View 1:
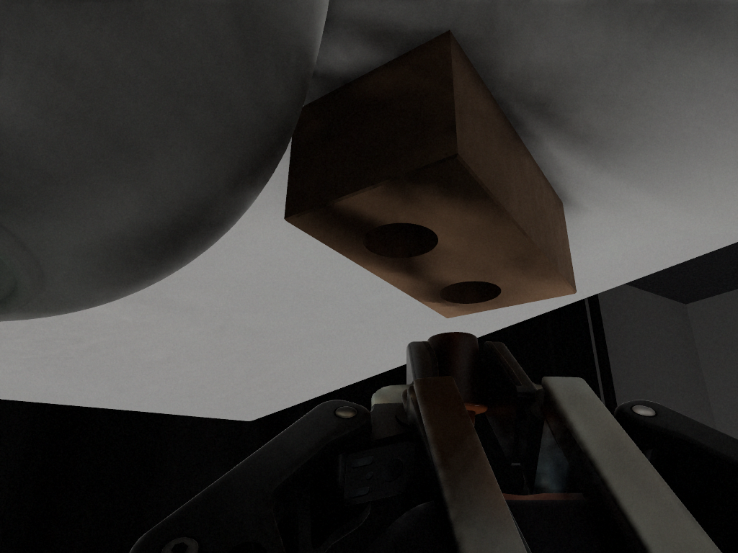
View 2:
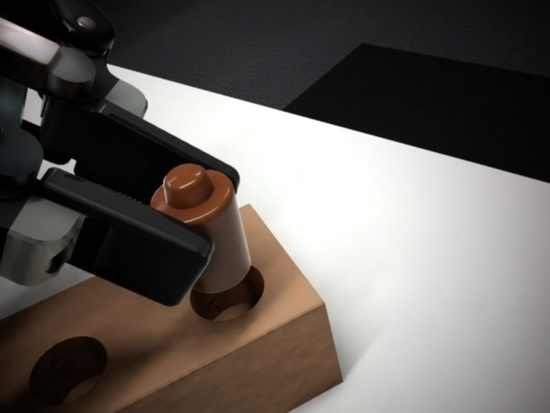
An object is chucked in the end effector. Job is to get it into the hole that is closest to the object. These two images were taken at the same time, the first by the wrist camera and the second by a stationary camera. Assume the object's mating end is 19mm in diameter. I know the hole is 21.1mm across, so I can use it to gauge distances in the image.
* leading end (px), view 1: (452, 339)
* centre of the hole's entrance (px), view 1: (470, 293)
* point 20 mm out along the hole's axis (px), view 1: (473, 349)
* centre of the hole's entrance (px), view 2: (226, 290)
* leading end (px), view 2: (218, 268)
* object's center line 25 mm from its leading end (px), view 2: (189, 191)
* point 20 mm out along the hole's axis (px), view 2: (207, 238)
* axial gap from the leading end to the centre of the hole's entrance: 15.8 mm
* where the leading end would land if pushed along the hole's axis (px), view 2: (233, 308)
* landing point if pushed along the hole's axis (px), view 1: (449, 296)

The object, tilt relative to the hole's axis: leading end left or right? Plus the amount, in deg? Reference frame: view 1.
left, 1°

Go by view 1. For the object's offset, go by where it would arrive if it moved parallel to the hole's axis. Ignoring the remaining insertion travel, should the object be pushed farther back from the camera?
No.

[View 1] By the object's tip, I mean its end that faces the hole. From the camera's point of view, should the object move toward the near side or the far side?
Toward the near side.
